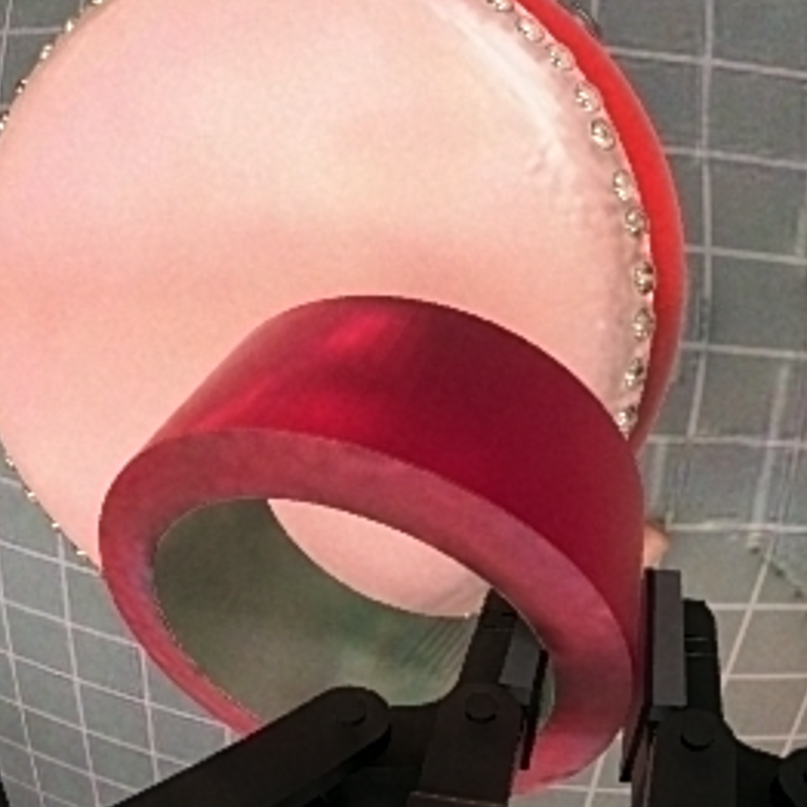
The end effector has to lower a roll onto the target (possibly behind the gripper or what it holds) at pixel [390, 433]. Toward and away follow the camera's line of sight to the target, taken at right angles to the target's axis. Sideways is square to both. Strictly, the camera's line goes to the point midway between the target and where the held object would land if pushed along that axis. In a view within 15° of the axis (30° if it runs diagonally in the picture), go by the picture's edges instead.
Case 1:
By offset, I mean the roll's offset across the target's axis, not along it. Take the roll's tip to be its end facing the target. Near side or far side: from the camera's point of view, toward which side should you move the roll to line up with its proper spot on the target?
Near side

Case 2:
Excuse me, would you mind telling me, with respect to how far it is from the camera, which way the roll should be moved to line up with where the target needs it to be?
Nearer the camera

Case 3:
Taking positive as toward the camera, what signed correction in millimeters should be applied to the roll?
+2.4 mm

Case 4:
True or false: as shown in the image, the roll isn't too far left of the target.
True

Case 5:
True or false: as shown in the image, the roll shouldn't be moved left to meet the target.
False

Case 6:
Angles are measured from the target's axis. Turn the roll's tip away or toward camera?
away

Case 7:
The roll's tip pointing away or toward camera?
toward
